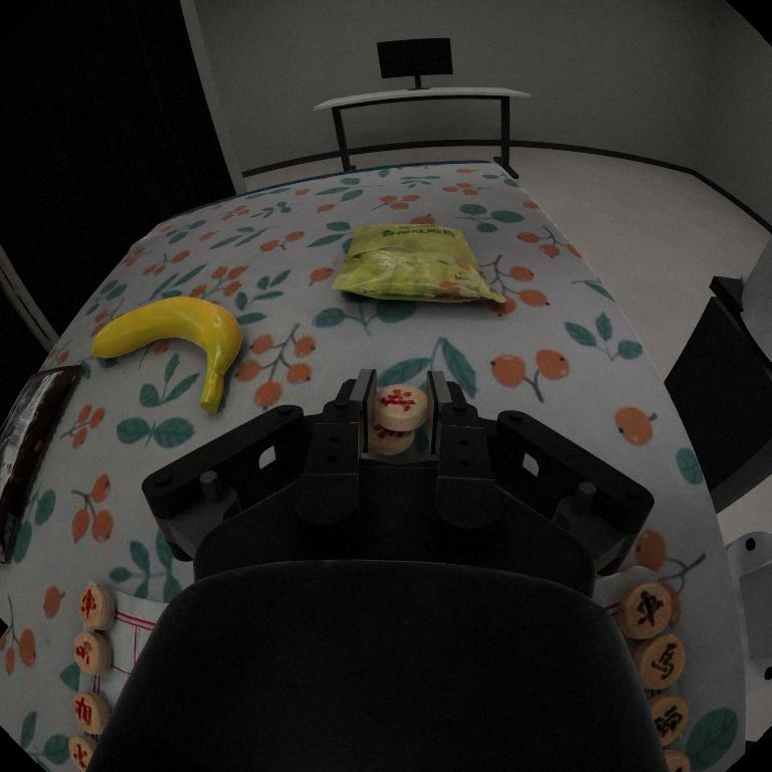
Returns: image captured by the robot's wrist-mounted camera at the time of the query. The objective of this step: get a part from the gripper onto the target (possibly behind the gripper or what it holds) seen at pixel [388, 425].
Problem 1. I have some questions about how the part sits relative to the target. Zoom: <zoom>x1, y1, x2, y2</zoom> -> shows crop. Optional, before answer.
<zoom>330, 350, 470, 490</zoom>
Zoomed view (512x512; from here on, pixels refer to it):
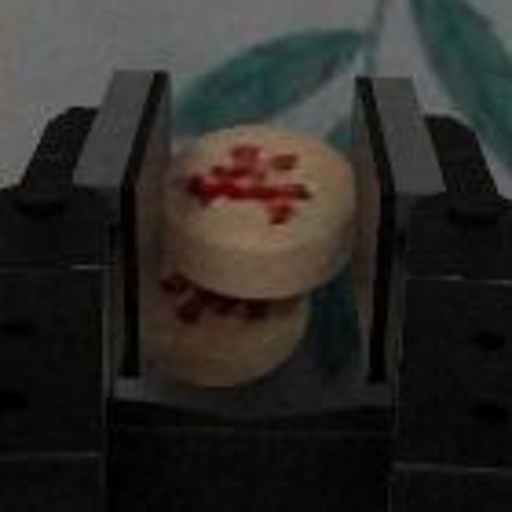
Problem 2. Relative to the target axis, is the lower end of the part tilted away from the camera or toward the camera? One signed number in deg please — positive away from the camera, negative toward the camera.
-15
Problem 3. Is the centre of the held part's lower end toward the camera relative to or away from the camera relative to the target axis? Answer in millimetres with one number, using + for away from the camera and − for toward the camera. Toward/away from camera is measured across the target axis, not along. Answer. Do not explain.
-4
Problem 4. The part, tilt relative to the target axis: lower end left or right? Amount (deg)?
Left, 8°
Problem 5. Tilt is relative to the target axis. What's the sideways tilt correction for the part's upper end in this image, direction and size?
Left, 8°
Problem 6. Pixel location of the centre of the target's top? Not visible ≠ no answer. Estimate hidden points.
[214, 275]
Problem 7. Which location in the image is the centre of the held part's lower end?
[258, 239]
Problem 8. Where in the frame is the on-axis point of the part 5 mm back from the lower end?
[259, 207]
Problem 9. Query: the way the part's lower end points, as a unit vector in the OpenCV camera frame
[0.01, 0.83, 0.56]
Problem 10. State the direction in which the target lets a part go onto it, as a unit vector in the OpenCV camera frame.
[0.12, 0.63, 0.76]
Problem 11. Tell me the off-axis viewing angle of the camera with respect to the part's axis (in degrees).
51°
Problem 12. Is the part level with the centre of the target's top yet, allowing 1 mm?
No
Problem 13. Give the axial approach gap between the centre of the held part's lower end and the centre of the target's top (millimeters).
11 mm
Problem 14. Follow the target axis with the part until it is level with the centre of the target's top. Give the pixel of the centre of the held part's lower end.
[266, 288]
